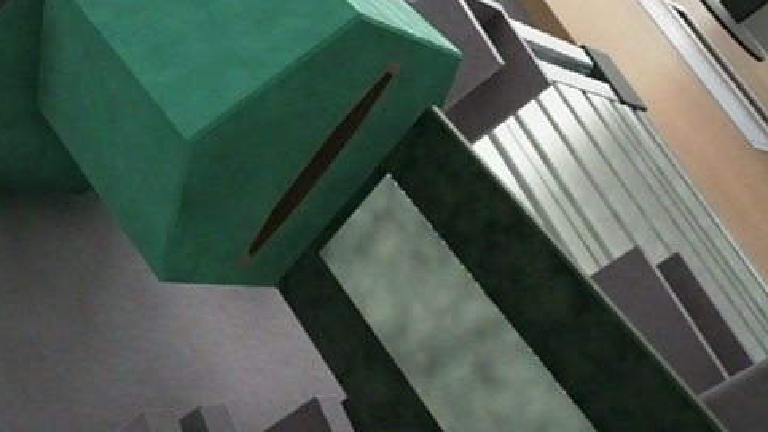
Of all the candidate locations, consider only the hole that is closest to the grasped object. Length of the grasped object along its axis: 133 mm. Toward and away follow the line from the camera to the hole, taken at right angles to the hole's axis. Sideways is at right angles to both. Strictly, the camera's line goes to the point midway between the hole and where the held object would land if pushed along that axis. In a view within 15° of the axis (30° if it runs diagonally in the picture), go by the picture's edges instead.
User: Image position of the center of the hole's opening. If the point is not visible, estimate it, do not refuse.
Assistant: [316, 168]

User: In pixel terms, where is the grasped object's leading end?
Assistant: [353, 198]

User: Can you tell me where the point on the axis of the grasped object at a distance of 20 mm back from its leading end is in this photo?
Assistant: [445, 320]

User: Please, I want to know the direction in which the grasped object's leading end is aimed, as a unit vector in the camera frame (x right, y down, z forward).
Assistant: [-0.46, -0.62, 0.63]

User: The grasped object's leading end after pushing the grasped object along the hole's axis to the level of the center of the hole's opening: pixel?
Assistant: [314, 155]

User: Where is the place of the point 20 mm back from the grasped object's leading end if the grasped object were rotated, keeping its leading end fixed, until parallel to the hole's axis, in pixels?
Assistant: [457, 315]

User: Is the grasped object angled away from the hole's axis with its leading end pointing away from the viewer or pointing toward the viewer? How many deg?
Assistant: away, 4 degrees

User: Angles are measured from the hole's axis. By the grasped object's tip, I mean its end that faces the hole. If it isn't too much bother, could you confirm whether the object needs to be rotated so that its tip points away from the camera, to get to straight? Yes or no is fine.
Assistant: No

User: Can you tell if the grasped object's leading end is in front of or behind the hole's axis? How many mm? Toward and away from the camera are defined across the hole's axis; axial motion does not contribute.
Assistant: in front, 3 mm

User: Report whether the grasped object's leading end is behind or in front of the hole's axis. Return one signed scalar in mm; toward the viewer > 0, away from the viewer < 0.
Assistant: 3

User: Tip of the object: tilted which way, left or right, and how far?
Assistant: 4° to the right
